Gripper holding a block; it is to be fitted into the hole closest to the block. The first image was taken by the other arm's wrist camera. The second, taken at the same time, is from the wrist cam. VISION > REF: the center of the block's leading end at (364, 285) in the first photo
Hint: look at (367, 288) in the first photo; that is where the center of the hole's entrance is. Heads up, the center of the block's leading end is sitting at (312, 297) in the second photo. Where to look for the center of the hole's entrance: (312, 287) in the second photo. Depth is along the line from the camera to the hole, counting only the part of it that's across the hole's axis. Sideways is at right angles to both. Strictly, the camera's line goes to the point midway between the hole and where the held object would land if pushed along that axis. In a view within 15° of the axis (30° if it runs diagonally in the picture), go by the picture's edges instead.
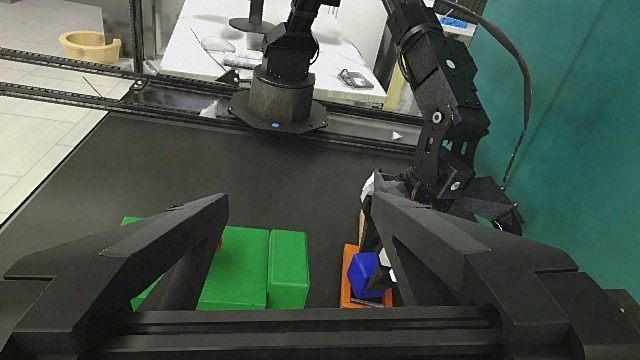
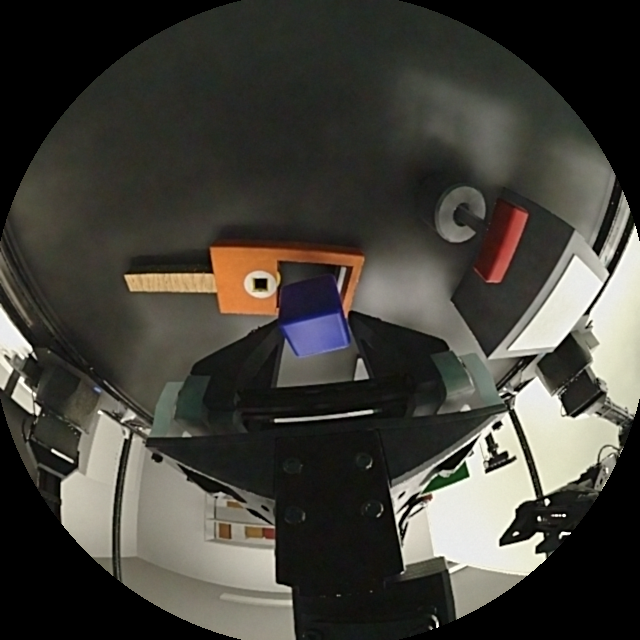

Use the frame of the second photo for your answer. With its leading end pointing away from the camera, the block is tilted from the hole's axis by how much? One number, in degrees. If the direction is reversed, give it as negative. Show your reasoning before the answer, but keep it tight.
Leading end at (312, 297)
30 mm back along its center line: (315, 325)
If it were straight, that would be at (315, 325)
The difference has a component of 0.5 px toward the camera
At about 1.03 px/mm, that's 0.5 / 1.03 = 0.5 mm
Its rear end leans asin(0.5 / 30) = 1° that way, so its leading end points away from the camera
Final answer: 1

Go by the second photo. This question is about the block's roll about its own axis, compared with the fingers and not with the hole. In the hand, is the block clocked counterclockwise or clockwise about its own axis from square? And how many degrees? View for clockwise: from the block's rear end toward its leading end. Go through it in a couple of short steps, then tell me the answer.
Across its leading end, its midline runs from (288, 304) to (337, 291)
Square in the fingers, that would run from (287, 300) to (337, 295)
So it's rolled about 11° counterclockwise
Final answer: counterclockwise, 11°

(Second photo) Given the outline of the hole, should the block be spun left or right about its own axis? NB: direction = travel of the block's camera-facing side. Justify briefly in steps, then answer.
Across its leading end, its midline runs from (288, 304) to (337, 291)
Matched to the hole, that would run from (287, 296) to (337, 299)
So it's rolled about 22° left
Final answer: right

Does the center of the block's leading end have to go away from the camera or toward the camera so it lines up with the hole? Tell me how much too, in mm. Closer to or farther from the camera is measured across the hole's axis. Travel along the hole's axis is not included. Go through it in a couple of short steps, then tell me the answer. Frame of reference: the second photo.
The second photo: leading end at (312, 297), hole at (312, 287)
The first photo: leading end at (364, 285), hole at (367, 288)
Let g be the gap along the axis, d the offset away from the second photo's camera, and s the offset to the right in the second photo
s ≈ -0.3 mm
In the second photo it looks 7.8 mm out along the axis: 0.6 g + 0.8 d = 7.8
In the first photo it looks 1.9 mm out along the axis: 0.7 g - 0.33 d - 0.64 s = 1.9
Solving: g = 5.2 mm, d = 5.9 mm
Final answer: toward, 5.9 mm
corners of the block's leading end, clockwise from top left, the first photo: (345, 275), (371, 272), (383, 296), (356, 299)
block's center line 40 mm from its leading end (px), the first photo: (373, 263)
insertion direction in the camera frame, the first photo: [-0.19, 0.81, 0.55]
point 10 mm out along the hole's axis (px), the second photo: (312, 295)
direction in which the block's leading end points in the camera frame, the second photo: [-0.09, -0.69, 0.72]
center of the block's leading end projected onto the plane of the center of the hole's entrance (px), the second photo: (312, 293)
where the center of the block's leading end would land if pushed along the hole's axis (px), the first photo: (363, 288)
